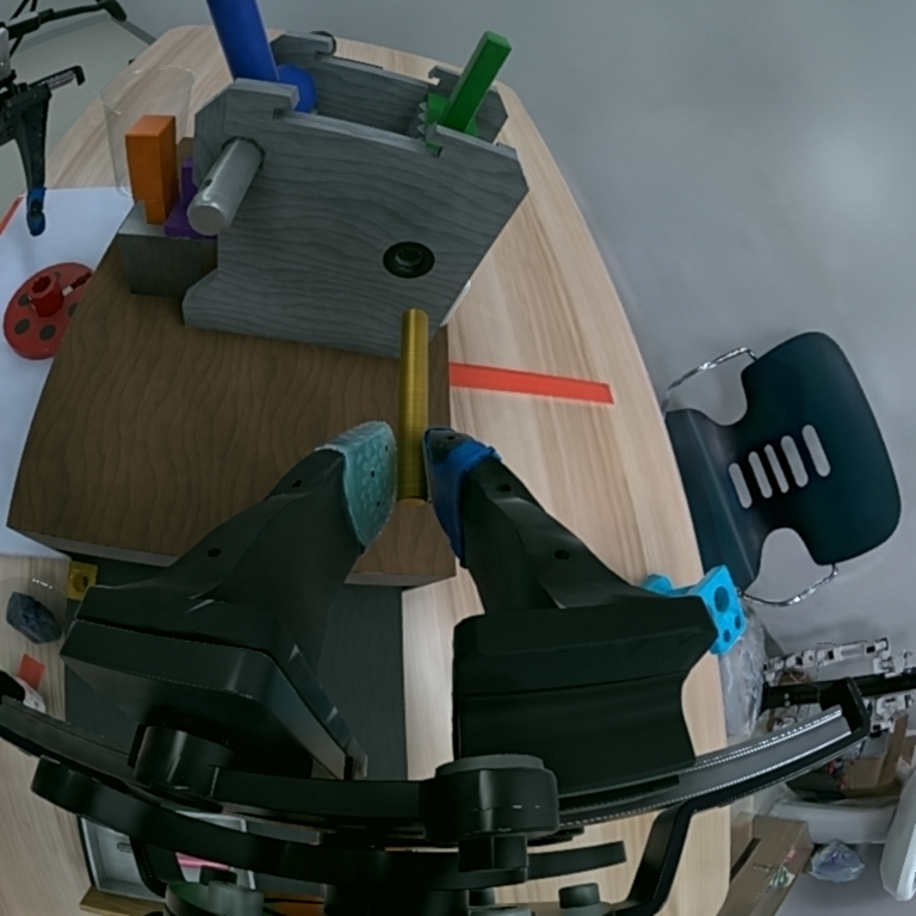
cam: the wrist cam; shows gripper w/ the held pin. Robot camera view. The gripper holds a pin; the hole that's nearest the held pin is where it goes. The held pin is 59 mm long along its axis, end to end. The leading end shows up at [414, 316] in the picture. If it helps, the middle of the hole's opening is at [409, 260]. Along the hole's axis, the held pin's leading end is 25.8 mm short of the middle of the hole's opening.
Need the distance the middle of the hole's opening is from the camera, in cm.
16.0 cm
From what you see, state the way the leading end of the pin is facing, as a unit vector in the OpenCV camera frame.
[-0.03, -0.93, 0.38]
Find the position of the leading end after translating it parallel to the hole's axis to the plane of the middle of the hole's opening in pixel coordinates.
[417, 260]
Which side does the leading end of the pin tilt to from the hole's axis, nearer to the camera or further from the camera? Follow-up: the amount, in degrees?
0 degrees
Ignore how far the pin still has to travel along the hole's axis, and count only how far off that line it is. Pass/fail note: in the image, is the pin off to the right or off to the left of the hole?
Off to the right
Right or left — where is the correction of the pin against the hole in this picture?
Left
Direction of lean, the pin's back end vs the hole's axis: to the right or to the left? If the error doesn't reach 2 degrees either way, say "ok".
ok
